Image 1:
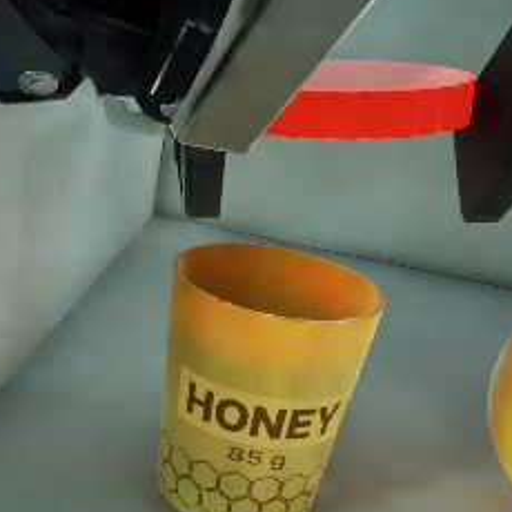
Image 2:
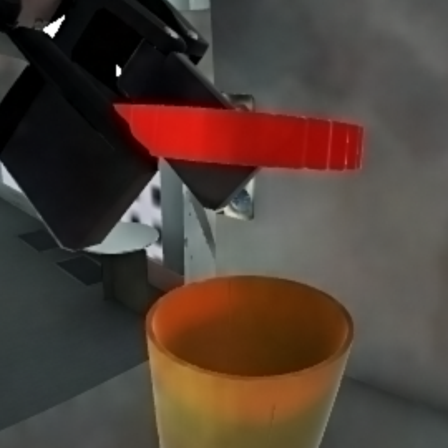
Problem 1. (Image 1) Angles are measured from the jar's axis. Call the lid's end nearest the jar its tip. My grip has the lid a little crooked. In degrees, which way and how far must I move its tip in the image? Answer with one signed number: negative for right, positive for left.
9°
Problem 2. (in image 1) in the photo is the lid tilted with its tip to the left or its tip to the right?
right
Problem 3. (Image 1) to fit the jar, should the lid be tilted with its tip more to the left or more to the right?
left
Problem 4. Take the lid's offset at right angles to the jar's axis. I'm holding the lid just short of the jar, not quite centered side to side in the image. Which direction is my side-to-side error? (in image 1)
Rightward.
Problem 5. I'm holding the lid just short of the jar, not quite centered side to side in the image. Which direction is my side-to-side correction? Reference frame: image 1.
Leftward.
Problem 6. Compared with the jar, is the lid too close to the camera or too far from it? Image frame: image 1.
Too close
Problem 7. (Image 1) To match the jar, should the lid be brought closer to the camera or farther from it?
Farther
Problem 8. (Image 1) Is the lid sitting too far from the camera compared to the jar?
No
